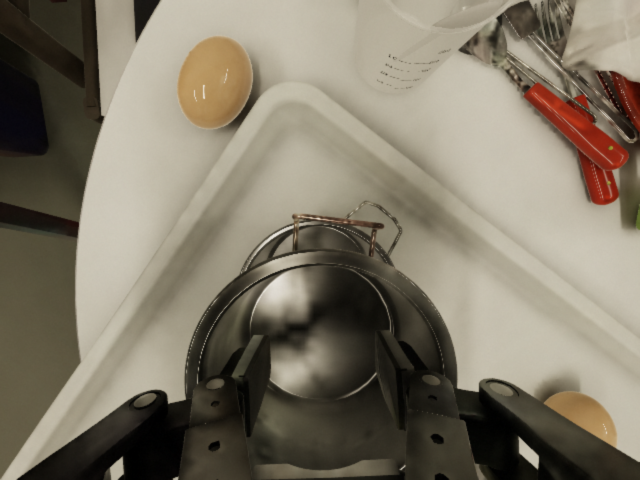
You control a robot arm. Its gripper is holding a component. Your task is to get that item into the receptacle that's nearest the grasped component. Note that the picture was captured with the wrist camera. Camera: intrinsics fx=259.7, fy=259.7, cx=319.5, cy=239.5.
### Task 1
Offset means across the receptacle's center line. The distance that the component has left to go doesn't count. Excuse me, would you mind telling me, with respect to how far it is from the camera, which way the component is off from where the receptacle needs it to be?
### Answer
Too far from the camera
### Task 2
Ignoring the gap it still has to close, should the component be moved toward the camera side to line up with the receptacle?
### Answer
Yes
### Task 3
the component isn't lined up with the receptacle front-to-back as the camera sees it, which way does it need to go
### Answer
forward, toward the camera
